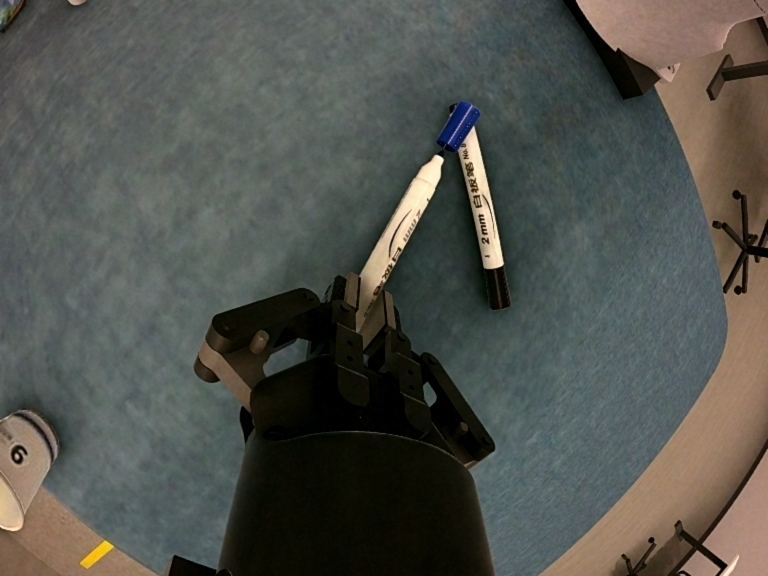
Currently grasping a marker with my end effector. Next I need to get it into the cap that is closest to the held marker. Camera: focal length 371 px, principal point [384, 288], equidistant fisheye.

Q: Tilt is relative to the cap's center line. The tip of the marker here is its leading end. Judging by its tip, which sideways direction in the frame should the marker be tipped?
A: Right

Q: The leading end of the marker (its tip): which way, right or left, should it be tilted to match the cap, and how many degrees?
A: Right, 2°

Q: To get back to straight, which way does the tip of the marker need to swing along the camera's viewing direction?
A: Toward the camera

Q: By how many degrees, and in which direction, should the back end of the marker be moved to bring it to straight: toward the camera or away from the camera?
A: 12°, away from the camera
